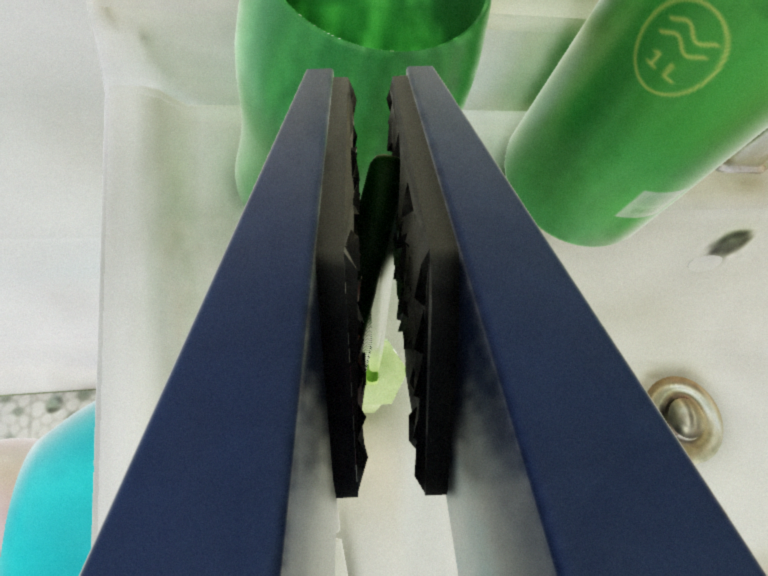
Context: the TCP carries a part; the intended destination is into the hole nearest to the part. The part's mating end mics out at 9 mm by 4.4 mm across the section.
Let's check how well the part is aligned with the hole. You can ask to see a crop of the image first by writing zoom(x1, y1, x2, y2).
zoom(320, 310, 420, 410)
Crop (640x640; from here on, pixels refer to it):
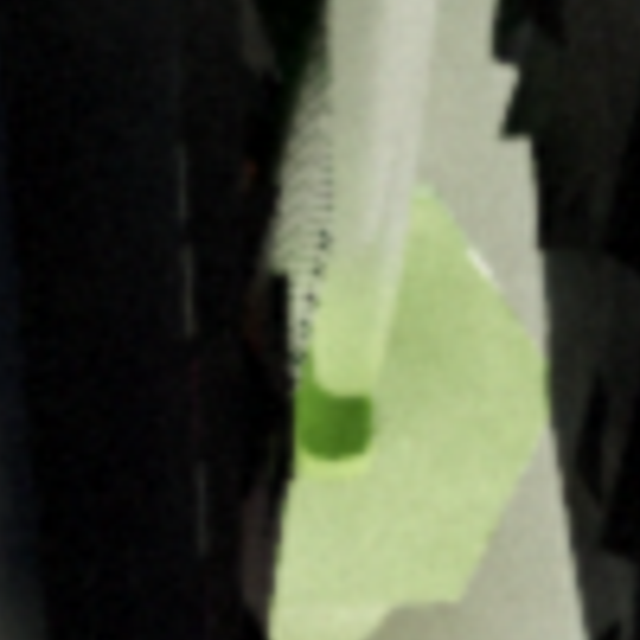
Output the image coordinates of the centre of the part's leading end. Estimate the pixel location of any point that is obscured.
x=355, y=331
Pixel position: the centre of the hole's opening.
x=331, y=405
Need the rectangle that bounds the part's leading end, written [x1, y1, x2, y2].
[314, 264, 397, 399]
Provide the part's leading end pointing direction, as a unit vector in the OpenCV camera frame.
[-0.02, 0.21, 0.98]
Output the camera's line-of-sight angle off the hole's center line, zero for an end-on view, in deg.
4.9
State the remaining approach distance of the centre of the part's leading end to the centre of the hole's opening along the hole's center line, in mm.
Can't tell exactly when looking along the axis: probably 0 to 4 mm. A look from the side would help.
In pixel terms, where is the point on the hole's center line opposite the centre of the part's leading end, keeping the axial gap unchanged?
x=331, y=406
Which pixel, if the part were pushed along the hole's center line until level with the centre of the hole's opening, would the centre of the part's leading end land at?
x=355, y=330
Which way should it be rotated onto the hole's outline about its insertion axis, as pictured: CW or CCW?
CCW
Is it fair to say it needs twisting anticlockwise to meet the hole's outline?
Yes
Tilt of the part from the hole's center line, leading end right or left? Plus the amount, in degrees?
0.5° left
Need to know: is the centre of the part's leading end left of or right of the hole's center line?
right
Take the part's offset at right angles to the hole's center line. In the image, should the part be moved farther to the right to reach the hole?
No
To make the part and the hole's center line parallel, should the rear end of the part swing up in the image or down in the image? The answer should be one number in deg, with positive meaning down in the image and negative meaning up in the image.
9.3
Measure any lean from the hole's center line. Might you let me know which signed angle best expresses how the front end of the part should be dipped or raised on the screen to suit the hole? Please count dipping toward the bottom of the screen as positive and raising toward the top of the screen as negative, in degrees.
-9.3°
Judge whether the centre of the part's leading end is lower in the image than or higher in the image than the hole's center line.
higher
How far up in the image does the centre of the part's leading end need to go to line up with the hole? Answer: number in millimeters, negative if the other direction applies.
-5
